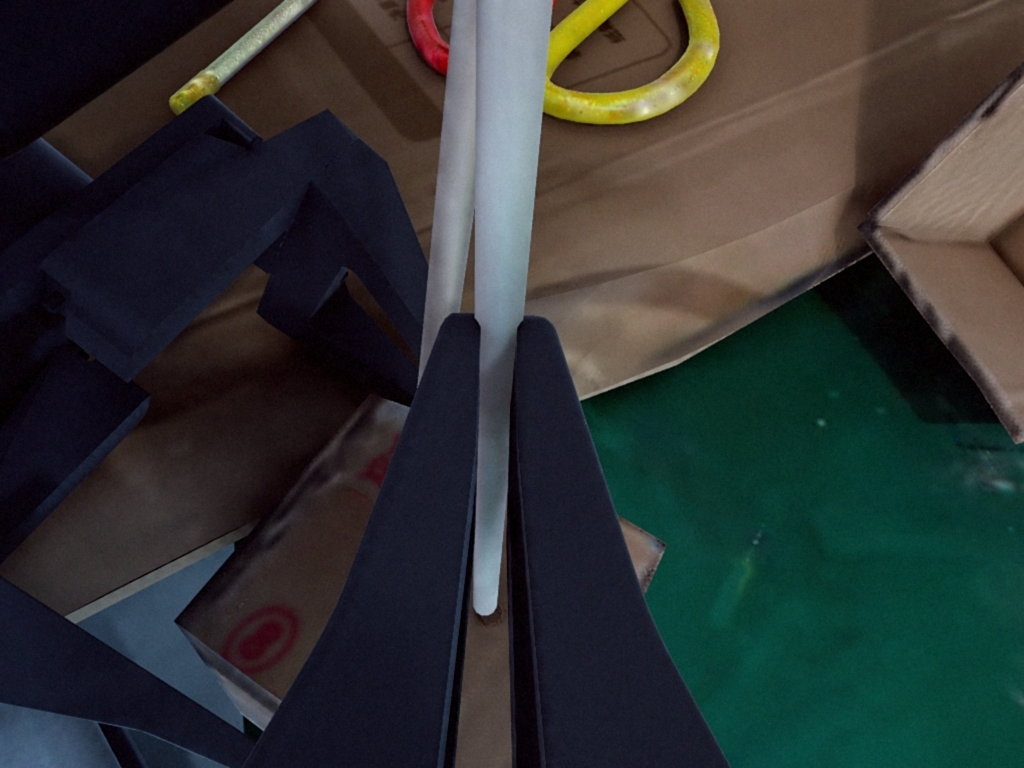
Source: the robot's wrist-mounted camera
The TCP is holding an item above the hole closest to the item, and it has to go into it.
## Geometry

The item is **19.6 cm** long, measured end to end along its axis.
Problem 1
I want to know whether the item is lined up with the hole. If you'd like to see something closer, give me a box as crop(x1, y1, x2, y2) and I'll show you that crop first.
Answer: crop(430, 530, 550, 650)
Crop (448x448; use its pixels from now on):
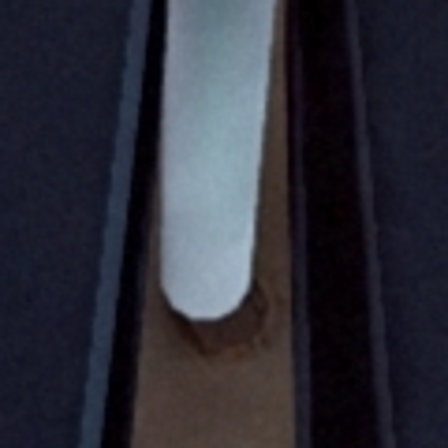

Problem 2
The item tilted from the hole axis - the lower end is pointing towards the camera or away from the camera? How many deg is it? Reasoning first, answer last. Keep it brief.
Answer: If it were straight, the item would be seen about 19° from end-on
It's seen about 14° from end-on
Its upper end leans 19 - 14 = 5° towards the camera, so its lower end points away from the camera
Final answer: Away, 5 degrees

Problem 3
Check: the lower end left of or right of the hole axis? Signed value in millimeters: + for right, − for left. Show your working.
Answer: Lower end at [205, 278], hole at [227, 307]
Gap along the axis ≈ 4.9 mm
Pushed straight in, it lands at [198, 307]
Its miss has a component of 27.4 px left
Scale that way ≈ 18.07 px/mm
Offset = 27.4 / 18.07 = 1.5 mm
Final answer: -1.5

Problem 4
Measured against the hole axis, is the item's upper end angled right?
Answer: No

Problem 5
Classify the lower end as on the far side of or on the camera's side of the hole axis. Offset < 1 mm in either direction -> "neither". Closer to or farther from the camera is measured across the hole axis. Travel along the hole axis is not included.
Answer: neither
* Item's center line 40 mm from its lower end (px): [216, 38]
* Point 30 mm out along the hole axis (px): [275, 107]
